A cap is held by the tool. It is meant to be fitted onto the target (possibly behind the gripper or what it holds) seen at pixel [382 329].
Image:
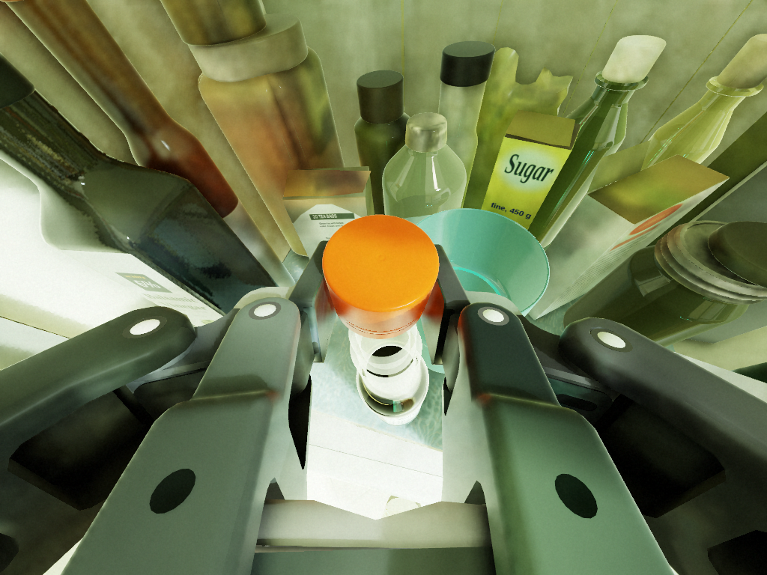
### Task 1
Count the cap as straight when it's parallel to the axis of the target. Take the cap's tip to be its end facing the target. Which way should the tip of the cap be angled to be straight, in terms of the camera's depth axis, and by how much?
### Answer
Toward the camera, 5°
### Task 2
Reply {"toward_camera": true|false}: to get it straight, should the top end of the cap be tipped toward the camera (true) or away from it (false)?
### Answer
{"toward_camera": false}
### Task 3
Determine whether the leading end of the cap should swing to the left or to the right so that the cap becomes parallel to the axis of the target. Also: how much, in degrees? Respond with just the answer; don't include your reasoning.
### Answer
5° right
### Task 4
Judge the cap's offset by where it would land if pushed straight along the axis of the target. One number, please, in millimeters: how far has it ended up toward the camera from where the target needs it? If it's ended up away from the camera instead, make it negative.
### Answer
-6.7 mm
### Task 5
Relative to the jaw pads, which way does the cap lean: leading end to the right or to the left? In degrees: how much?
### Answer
0°
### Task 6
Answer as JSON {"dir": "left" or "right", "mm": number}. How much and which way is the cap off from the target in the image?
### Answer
{"dir": "right", "mm": 1.3}
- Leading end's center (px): (379, 294)
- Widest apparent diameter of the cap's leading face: 92 px
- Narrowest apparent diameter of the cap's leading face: 82 px
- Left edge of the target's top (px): (348, 336)
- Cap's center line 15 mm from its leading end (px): (380, 271)
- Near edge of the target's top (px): (388, 363)
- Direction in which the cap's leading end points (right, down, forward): [-0.03, 0.47, 0.88]
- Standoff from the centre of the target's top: 14.3 mm
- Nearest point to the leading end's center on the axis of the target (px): (379, 312)
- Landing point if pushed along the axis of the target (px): (382, 313)
